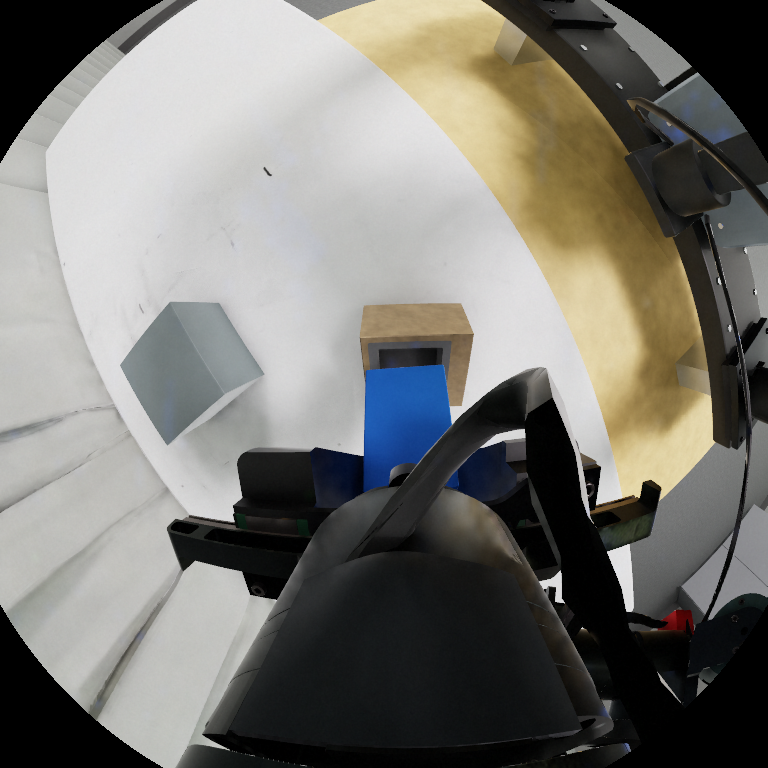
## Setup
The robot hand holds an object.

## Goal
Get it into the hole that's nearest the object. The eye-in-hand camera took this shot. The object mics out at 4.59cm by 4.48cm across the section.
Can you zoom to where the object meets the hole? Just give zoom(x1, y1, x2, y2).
zoom(320, 270, 540, 490)
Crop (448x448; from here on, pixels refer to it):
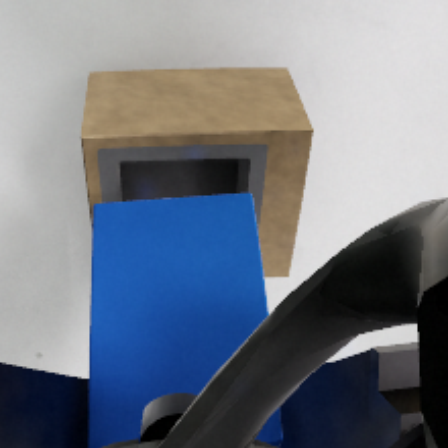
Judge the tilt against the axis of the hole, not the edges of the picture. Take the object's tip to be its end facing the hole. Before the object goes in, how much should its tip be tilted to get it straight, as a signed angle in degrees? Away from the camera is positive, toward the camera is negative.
+14°
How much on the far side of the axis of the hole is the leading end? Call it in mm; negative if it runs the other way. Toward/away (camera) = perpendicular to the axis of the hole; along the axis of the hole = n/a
-13.9
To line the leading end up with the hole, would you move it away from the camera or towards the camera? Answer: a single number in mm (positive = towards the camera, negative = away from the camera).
-13.9
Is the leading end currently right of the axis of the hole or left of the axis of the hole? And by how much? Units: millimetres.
left, 2.7 mm
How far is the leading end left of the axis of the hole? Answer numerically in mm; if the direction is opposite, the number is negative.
2.7
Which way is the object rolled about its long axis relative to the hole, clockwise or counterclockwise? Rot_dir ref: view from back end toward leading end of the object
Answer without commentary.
counterclockwise
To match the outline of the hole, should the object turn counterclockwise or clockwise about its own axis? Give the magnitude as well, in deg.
clockwise, 4 deg
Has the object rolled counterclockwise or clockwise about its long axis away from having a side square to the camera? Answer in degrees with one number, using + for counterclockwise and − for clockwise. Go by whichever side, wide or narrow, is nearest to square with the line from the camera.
1
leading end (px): (176, 241)
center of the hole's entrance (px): (182, 212)
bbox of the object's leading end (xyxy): [92, 191, 252, 281]
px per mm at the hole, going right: 2.8
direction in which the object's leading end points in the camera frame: [-0.01, -0.83, 0.55]
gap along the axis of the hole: 29.3 mm
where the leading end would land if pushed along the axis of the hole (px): (172, 182)
